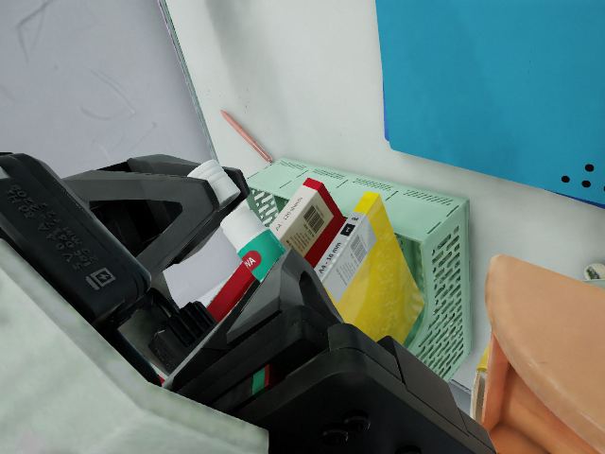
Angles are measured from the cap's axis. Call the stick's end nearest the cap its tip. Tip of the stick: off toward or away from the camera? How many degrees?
Away, 5°

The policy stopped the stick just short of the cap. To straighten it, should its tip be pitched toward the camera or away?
Its tip should be pitched toward the camera.

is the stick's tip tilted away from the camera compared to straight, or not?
yes
